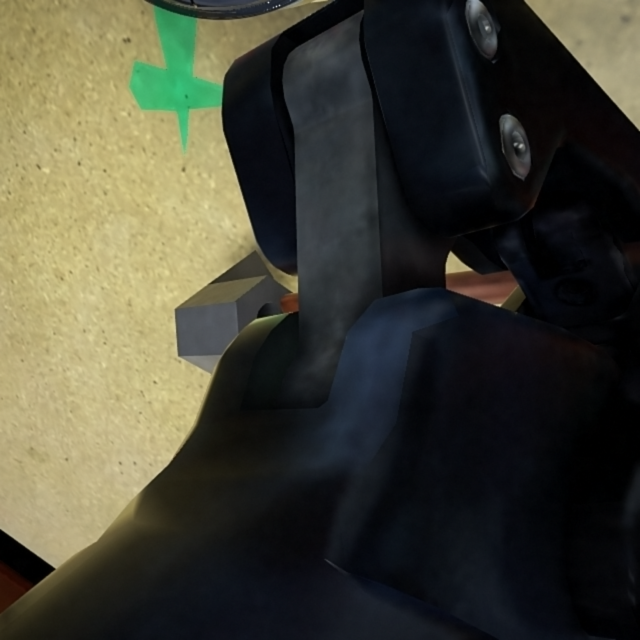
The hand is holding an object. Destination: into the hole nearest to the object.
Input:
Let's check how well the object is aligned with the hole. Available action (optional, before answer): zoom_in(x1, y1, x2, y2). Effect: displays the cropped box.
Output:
zoom_in(220, 240, 350, 370)
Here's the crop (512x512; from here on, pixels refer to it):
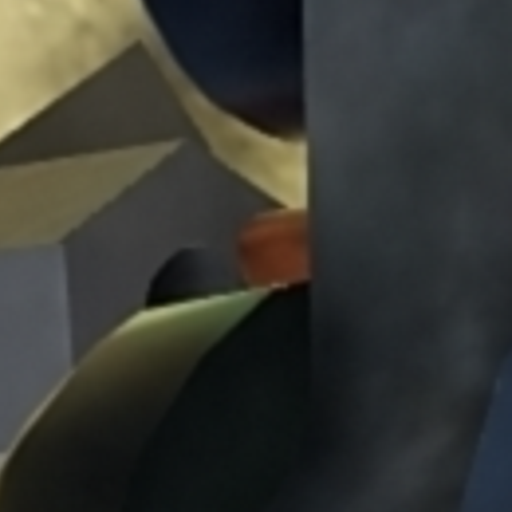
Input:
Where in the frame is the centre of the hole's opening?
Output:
(207, 337)
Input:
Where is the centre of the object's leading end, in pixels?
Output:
(254, 274)
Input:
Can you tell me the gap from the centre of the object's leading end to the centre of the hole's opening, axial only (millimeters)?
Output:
3 mm
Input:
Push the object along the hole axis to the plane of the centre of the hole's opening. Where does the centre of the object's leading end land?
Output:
(236, 276)
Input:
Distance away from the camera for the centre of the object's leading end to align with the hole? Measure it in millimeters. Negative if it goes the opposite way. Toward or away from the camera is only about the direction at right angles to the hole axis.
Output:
-4
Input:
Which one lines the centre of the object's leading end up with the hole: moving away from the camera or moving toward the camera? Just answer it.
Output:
Toward
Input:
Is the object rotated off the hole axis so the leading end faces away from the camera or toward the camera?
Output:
Away
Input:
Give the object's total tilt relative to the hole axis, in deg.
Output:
6 deg
